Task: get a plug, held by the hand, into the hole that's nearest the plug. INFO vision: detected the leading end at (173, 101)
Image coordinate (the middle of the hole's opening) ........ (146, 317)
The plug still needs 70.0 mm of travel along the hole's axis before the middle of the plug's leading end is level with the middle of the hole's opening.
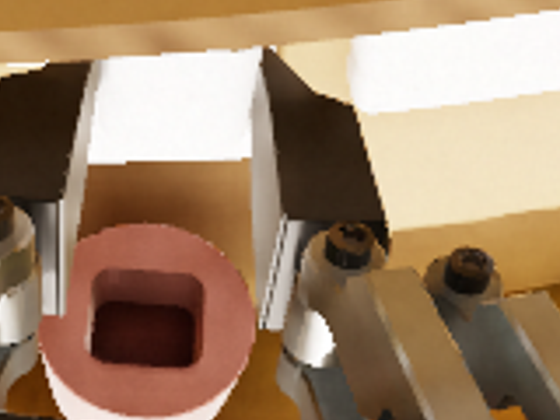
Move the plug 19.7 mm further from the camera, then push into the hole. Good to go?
No. That move goes the wrong way. Swing the plug's back end 6° nearer to the camera, pivoting on its leading end. Move the plug 19.7 mm nearer to the camera. Then guide it straight in.
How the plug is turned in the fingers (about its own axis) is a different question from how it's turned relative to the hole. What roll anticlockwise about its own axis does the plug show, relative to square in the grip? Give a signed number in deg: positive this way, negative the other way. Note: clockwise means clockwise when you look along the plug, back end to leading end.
1
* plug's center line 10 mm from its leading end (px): (176, 66)
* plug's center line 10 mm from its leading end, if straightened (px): (177, 71)
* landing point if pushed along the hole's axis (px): (154, 248)
